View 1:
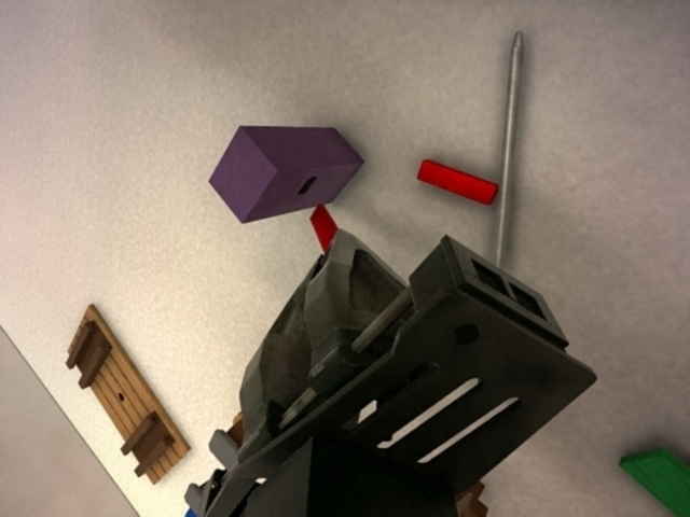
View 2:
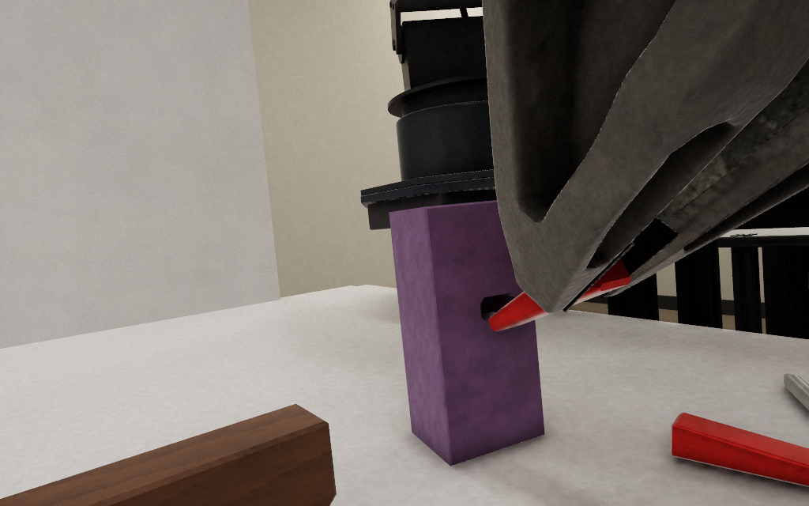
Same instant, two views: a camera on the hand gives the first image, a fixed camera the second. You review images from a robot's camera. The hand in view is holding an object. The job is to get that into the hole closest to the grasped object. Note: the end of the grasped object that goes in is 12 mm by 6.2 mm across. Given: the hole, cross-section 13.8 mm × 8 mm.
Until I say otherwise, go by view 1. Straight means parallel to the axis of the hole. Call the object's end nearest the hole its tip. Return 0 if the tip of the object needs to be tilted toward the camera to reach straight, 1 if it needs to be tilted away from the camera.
0
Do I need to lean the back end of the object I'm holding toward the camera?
No.
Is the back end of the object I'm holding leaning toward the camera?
Yes.
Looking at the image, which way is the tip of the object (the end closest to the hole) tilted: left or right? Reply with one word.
right
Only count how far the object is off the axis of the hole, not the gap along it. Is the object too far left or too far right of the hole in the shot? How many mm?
Left, 5.2 mm
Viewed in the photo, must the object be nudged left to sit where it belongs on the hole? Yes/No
No
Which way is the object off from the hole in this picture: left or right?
left
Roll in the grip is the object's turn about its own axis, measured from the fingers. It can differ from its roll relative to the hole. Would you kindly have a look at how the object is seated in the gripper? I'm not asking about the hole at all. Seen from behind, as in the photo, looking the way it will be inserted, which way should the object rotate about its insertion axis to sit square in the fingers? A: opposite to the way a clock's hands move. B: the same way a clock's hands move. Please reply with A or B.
B
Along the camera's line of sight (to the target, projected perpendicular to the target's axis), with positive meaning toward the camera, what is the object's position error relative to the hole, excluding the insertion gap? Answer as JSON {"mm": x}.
{"mm": -5.2}
